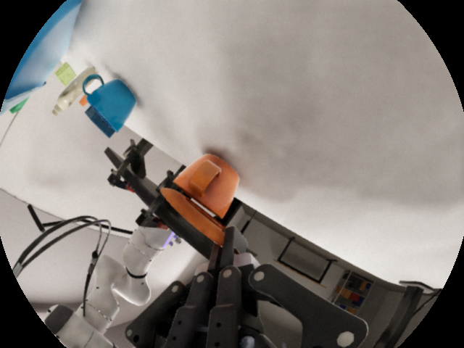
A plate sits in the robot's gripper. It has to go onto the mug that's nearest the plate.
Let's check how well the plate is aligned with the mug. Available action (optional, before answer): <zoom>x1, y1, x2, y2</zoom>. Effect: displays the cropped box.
<zoom>140, 140, 290, 290</zoom>
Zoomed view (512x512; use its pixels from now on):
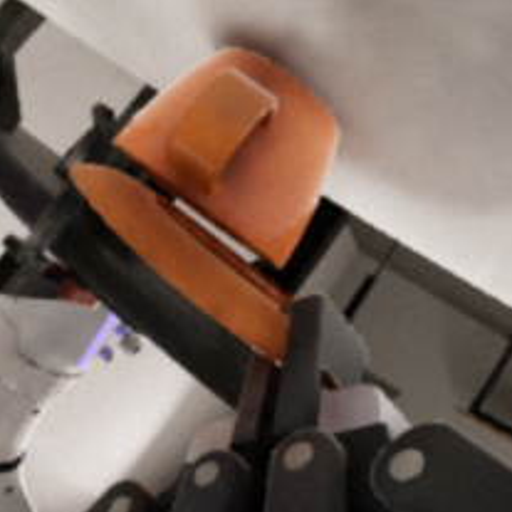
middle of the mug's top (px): [194, 208]
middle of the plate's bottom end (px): [233, 255]
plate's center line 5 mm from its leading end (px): [222, 269]
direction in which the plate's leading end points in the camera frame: [0.61, -0.75, 0.23]
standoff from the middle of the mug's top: 4.2 mm
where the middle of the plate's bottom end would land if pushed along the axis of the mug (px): [243, 243]
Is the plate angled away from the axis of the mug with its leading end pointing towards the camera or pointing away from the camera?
towards
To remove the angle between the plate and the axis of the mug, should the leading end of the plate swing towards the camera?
no
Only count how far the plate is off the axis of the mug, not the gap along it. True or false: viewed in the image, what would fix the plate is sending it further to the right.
False
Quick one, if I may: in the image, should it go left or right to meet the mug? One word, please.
left
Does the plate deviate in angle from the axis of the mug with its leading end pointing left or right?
right
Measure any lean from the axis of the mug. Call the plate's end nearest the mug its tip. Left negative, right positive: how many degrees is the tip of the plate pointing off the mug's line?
3°
